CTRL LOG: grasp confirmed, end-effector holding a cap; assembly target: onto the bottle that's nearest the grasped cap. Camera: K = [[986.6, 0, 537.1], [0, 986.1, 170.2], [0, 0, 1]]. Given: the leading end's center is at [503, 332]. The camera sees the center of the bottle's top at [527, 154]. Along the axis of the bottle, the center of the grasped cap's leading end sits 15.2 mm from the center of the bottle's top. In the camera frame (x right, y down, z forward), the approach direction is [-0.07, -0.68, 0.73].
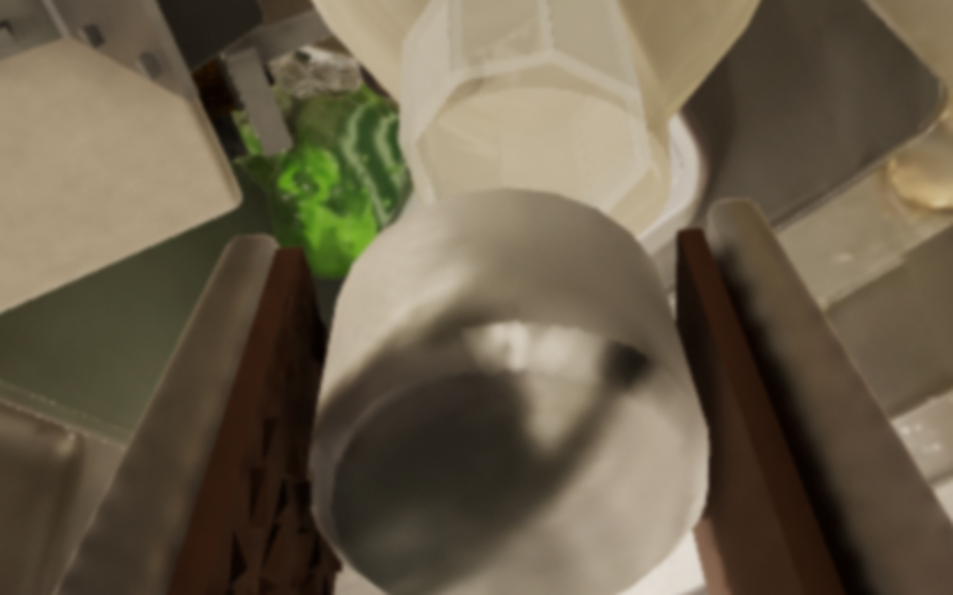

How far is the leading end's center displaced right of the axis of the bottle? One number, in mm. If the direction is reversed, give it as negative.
-3.3
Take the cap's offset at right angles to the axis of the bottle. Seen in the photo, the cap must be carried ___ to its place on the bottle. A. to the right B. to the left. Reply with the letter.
A
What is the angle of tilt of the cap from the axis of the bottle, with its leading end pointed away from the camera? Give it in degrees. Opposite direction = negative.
+14
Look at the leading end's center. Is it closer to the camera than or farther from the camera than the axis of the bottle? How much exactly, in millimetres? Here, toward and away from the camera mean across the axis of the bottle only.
Farther, 7.5 mm
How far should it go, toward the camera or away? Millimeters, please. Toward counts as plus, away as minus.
+7.5 mm
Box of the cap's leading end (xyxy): [333, 187, 668, 456]
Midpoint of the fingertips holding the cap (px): [505, 352]
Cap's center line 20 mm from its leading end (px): [513, 506]
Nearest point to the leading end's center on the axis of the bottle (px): [538, 274]
